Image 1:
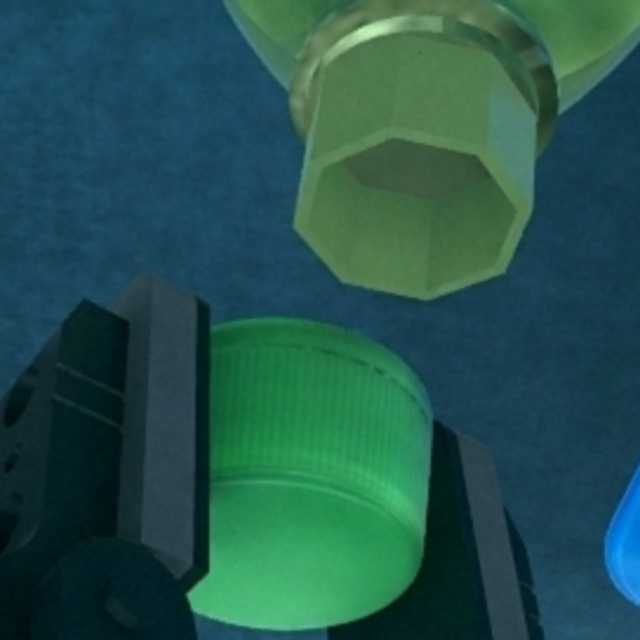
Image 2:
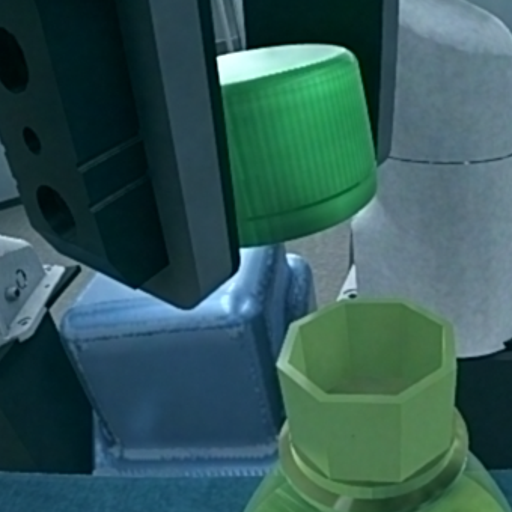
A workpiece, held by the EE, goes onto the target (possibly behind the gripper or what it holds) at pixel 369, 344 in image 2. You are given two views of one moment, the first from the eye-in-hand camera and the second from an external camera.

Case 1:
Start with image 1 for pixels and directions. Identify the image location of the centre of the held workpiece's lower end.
(284, 413)
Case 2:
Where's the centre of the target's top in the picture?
(413, 217)
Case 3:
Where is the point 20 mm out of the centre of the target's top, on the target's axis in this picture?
(397, 361)
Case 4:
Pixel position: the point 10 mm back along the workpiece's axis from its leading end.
(278, 491)
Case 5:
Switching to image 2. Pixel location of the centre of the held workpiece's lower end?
(264, 195)
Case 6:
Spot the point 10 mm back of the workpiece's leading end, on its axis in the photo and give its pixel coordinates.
(249, 126)
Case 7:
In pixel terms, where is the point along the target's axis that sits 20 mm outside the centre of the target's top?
(357, 204)
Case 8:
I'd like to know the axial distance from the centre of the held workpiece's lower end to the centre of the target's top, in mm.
19
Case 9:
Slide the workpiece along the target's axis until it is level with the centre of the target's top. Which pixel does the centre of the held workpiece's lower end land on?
(286, 309)
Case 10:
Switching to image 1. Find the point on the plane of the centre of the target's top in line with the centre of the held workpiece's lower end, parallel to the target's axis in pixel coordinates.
(304, 283)
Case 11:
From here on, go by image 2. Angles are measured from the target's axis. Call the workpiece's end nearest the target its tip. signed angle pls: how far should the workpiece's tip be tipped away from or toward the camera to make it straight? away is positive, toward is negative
-3°
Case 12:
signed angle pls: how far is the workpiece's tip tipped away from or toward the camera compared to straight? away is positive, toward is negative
+3°
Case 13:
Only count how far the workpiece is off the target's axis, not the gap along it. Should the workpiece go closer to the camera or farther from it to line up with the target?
Closer
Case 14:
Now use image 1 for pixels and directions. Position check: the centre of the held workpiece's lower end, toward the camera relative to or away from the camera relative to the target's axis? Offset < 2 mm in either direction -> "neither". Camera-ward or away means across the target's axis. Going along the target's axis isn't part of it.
away
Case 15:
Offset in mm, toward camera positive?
-12 mm
